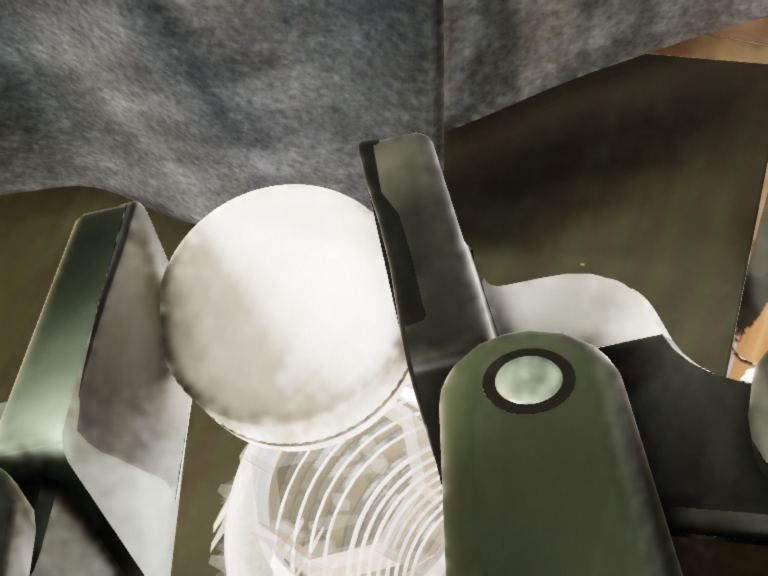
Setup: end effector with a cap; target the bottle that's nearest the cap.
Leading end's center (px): [302, 332]
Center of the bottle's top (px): [328, 469]
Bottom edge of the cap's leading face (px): [298, 452]
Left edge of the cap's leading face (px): [187, 338]
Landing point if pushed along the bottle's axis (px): [317, 347]
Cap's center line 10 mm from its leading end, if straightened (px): [270, 298]
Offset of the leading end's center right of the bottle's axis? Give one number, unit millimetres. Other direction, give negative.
-2.0
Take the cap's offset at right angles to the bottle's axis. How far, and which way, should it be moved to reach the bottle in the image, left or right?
2.0 mm right
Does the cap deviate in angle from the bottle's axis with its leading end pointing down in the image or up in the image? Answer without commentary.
Up
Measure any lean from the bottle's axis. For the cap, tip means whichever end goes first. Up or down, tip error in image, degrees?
Up 3°
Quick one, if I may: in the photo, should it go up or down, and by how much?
Down, 15.3 mm
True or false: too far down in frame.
False
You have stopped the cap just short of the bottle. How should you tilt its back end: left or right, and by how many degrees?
Left, 8°
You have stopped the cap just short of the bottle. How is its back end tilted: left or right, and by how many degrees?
Right, 8°
